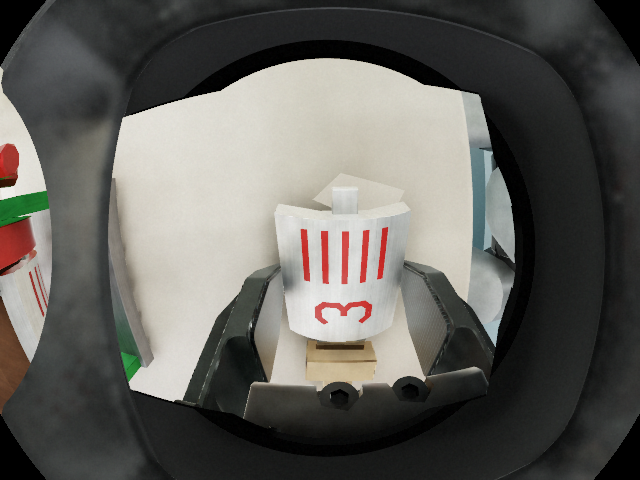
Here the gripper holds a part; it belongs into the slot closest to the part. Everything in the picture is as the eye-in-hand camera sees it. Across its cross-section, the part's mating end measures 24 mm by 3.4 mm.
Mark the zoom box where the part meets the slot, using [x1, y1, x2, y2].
[220, 140, 470, 390]
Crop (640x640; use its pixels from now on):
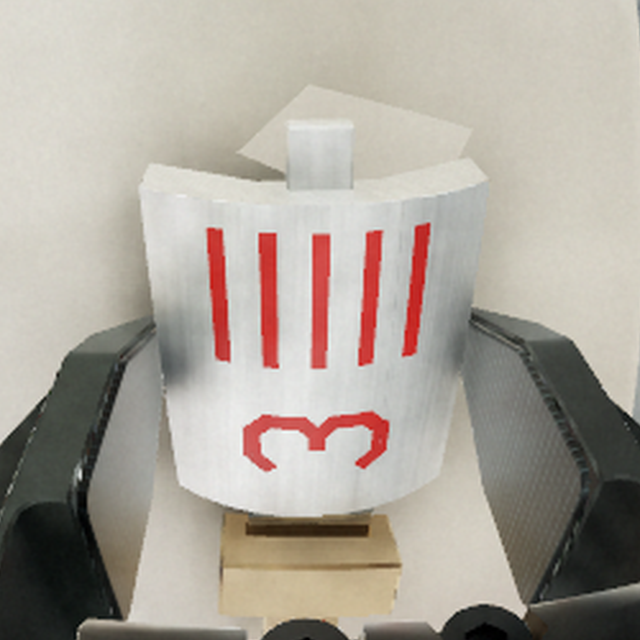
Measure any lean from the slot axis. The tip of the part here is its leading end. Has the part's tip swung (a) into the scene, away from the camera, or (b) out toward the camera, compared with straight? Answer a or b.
a
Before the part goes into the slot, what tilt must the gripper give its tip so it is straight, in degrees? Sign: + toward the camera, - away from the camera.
+13°
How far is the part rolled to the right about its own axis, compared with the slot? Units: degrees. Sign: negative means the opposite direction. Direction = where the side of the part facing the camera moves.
-1
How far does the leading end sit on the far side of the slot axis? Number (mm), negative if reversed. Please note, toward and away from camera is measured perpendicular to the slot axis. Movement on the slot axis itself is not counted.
2.1
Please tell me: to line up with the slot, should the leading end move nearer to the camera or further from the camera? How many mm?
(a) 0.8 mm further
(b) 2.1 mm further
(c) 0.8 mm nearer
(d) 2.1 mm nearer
d
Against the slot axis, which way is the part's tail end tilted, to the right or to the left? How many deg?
left, 2 degrees
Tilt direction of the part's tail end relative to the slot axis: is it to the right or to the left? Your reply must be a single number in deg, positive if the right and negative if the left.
-2
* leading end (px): (310, 517)
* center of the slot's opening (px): (309, 530)
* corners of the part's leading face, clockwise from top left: (249, 512), (369, 508), (372, 521), (248, 526)
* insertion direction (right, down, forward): [-0.04, 0.97, 0.25]
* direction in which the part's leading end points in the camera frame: [0.03, 0.89, 0.46]
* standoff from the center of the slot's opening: 1.6 mm
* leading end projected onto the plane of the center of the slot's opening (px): (309, 524)
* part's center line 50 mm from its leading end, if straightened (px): (333, 273)
